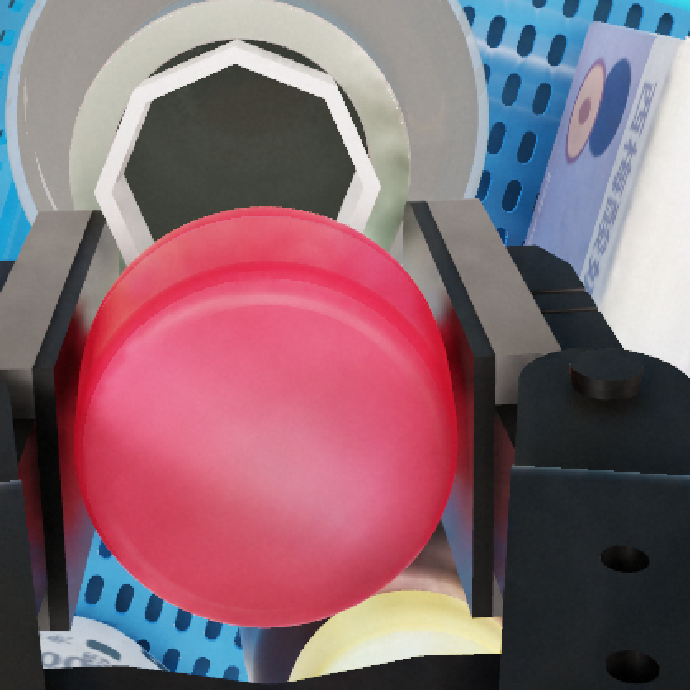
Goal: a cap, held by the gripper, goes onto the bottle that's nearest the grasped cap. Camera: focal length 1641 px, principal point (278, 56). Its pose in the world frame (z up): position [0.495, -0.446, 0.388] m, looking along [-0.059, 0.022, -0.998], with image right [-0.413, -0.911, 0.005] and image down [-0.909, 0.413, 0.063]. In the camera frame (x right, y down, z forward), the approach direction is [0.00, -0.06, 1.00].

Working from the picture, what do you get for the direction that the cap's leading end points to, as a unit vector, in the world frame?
[0.10, -0.03, -0.99]
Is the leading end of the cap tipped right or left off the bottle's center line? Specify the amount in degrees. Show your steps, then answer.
Leading end at (264, 381)
10 mm back along its center line: (265, 428)
If it were straight, that would be at (263, 415)
The difference has a component of 2.0 px right
At about 12.76 px/mm, that's 2.0 / 12.76 = 0.2 mm
Its rear end leans asin(0.2 / 10) = 1° that way, so its leading end points left
=> 1° left
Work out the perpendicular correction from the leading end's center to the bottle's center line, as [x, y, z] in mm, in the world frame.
[14.9, -4.1, 0.0]
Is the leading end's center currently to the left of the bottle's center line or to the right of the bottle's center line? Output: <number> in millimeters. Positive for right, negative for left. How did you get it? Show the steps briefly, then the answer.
Leading end at (264, 381), bottle at (237, 189)
Gap along the axis ≈ 7.8 mm
Pushed straight on, it lands at (264, 359)
Its miss has a component of 27.5 px right
Scale that way ≈ 11.26 px/mm
Offset = 27.5 / 11.26 = 2.4 mm
=> 2.4
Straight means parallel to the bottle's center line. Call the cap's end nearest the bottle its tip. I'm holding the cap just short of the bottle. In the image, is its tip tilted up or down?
Up
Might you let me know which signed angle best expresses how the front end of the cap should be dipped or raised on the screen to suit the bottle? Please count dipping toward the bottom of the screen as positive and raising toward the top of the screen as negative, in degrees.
+6°
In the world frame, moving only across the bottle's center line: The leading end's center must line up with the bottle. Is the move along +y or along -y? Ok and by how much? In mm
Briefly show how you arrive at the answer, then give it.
Move right ≈ -2.4 mm, along [-0.41, -0.91, 0.00]
Move toward the bottom of the picture ≈ -15.2 mm, along [-0.91, 0.41, 0.00]
y: -2.4 × -0.91 + -15.2 × 0.41 = -4.0 mm
=> 4.0 mm -y
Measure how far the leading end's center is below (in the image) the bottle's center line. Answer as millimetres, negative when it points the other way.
15.2
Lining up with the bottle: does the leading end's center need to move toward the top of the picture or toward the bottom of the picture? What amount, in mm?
15.2 mm up
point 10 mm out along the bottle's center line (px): (234, 207)
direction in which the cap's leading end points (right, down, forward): [-0.02, -0.17, 0.99]
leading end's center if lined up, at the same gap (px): (235, 202)
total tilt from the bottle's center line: 6°
